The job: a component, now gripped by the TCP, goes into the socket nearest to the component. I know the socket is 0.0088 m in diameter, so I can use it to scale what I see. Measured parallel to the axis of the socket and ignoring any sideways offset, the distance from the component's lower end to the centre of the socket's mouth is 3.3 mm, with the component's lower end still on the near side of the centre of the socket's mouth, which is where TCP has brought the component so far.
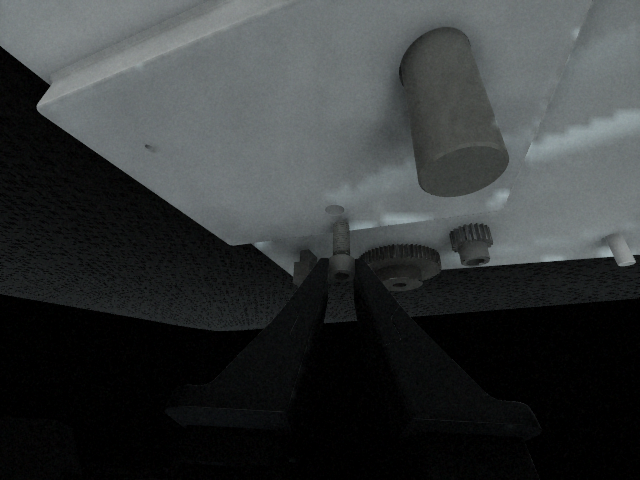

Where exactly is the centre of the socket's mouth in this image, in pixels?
[334, 210]
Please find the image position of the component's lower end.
[341, 225]
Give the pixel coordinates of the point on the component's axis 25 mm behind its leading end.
[341, 270]
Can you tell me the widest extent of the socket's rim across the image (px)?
19 px
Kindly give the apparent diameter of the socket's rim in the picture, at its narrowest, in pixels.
10 px
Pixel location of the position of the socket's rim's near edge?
[334, 205]
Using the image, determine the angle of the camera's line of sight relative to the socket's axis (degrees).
57 degrees
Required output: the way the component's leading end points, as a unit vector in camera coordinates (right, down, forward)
[0.04, -0.84, 0.55]
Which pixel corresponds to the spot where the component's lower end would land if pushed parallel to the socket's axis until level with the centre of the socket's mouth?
[341, 219]
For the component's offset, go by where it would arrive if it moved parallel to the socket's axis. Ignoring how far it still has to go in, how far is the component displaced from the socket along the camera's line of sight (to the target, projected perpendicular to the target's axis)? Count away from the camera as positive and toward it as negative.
+9.0 mm
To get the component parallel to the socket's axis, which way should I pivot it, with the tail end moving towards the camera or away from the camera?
away
